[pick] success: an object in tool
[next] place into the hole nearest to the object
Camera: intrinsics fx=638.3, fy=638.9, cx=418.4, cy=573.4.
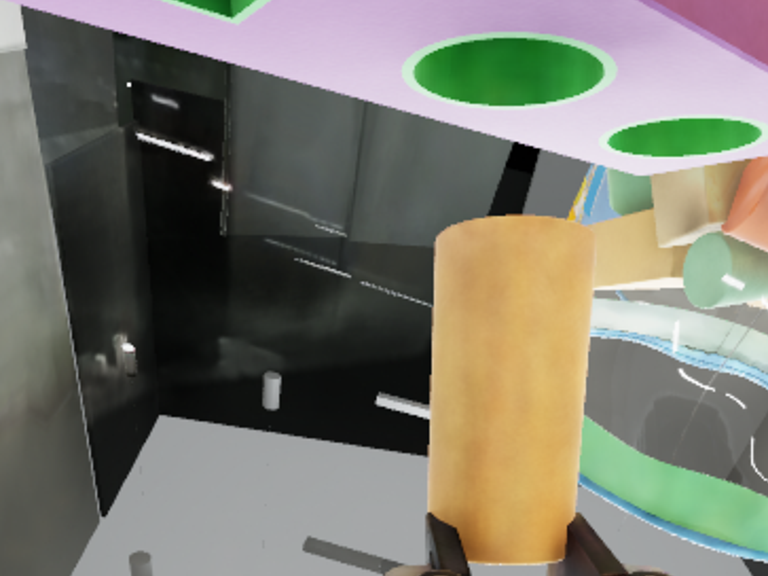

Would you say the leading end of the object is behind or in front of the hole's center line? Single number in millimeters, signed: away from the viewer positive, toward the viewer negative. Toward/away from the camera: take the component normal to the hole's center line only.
3.0

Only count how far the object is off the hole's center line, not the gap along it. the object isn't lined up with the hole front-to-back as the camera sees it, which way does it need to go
forward, toward the camera

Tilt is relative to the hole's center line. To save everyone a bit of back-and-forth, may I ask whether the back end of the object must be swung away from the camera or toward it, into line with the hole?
Away

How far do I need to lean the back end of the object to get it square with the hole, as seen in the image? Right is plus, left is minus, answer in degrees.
-2°

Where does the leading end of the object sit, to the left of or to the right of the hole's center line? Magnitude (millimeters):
Right, 4.4 mm

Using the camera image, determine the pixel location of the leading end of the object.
x=515, y=239

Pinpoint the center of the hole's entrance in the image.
x=507, y=76

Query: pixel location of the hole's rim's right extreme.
x=604, y=76

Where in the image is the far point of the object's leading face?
x=513, y=259

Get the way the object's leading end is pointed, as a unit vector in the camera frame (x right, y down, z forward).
[0.02, -0.97, -0.23]

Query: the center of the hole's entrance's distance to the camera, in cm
17.6 cm

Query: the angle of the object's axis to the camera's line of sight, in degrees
76°

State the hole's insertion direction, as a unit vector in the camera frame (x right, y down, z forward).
[0.03, -0.93, -0.37]

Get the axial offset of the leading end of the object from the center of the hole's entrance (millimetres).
30.9 mm

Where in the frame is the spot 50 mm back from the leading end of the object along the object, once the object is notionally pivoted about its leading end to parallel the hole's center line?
x=499, y=449

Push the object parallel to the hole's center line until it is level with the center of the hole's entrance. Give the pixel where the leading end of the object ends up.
x=527, y=81

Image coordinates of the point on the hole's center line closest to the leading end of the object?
x=496, y=237
